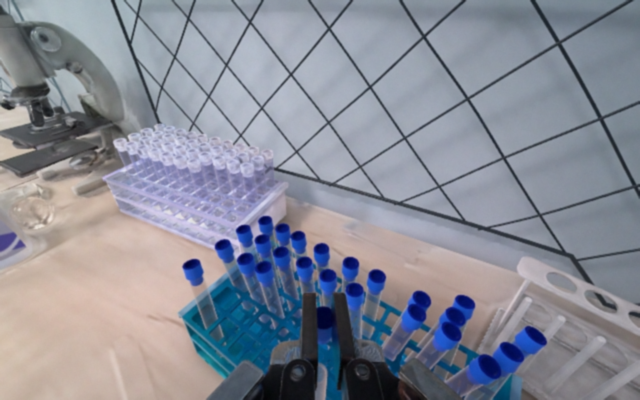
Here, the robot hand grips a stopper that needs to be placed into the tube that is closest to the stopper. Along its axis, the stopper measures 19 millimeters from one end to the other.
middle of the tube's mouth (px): (317, 372)
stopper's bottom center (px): (322, 336)
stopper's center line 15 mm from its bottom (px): (323, 321)
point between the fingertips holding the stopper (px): (323, 305)
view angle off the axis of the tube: 22°
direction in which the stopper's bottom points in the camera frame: [-0.03, 0.81, 0.58]
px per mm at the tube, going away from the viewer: 1.8
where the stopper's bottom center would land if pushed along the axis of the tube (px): (320, 359)
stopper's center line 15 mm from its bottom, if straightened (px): (322, 321)
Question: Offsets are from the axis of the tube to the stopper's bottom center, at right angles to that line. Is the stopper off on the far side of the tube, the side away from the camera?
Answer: Yes
